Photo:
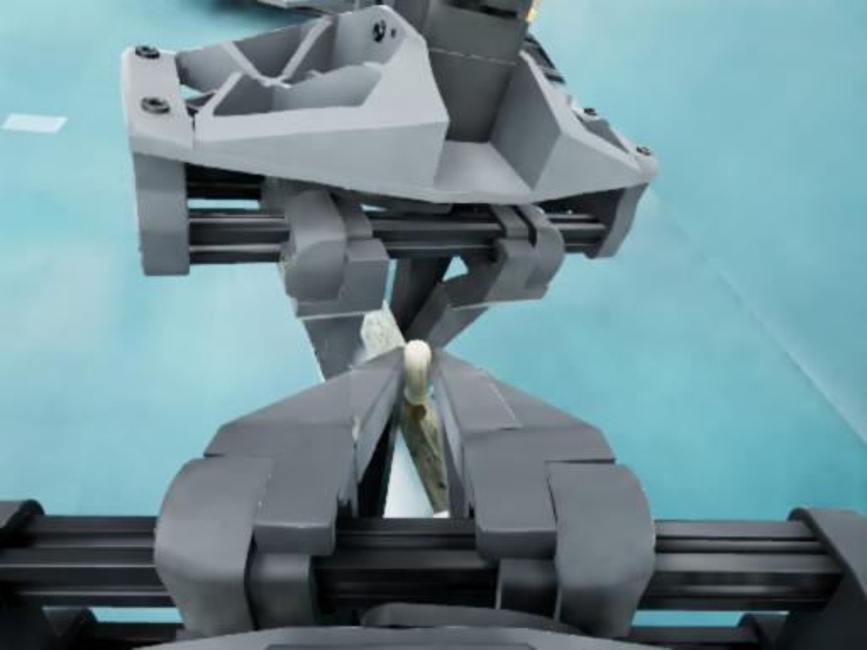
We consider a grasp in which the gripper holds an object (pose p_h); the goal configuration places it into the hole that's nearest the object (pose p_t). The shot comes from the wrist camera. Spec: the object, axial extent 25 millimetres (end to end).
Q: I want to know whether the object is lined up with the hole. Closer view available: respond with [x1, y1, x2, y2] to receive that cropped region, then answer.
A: [320, 300, 490, 470]
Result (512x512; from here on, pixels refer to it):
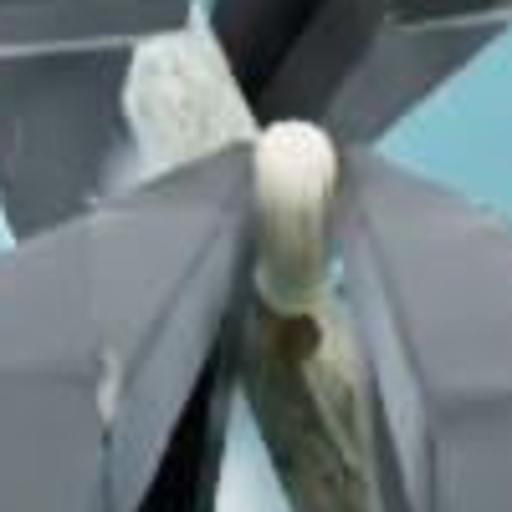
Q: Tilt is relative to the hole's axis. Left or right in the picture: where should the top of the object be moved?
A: Right
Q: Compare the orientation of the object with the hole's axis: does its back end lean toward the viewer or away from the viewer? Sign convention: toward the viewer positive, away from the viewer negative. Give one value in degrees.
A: +7
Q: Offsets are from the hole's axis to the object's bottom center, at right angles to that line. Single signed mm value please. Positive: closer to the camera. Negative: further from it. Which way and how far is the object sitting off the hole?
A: -2
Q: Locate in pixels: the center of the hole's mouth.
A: (288, 332)
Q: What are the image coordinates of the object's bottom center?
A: (295, 294)
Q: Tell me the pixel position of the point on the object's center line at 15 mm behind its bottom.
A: (294, 205)
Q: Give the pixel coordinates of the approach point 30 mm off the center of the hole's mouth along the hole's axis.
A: (370, 150)
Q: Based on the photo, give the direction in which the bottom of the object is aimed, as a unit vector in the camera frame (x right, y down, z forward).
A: [-0.02, 0.70, 0.71]
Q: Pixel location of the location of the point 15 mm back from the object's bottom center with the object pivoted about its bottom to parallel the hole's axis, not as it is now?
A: (334, 205)
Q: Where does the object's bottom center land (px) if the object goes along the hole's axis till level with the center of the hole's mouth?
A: (285, 317)
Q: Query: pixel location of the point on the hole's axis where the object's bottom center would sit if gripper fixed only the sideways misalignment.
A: (299, 309)
